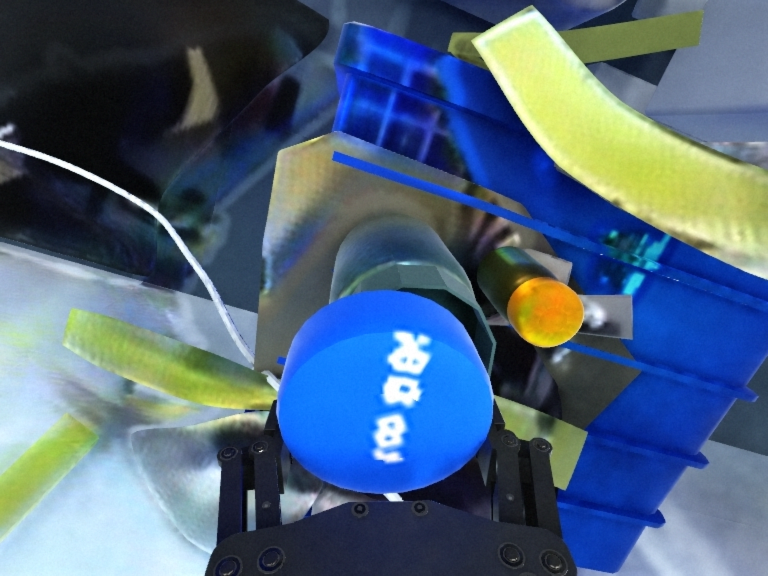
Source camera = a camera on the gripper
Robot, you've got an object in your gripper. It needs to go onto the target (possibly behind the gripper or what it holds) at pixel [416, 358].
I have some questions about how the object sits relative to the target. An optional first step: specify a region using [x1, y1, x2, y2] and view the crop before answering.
[170, 140, 590, 560]
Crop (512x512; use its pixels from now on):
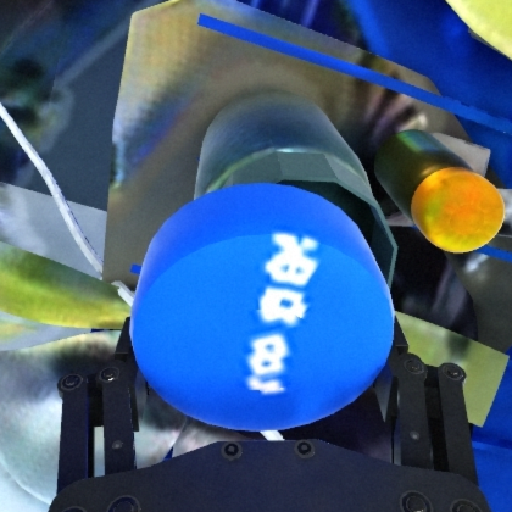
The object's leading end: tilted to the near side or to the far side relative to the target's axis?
near side
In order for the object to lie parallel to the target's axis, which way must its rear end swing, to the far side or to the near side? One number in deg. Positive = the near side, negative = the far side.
5
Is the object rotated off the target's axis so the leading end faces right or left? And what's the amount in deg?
right, 2°
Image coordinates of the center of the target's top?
(300, 266)
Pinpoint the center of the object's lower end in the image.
(258, 284)
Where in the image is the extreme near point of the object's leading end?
(237, 182)
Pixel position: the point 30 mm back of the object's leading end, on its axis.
(262, 353)
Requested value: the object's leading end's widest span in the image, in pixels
230 px
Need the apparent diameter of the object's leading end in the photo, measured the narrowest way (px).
185 px
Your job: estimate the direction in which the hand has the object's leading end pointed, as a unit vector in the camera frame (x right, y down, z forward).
[-0.04, -0.44, 0.90]
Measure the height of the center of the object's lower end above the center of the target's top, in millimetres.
10.1 mm
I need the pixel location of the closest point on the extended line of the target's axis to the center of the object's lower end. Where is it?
(304, 282)
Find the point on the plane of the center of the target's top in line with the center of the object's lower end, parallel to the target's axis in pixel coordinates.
(256, 268)
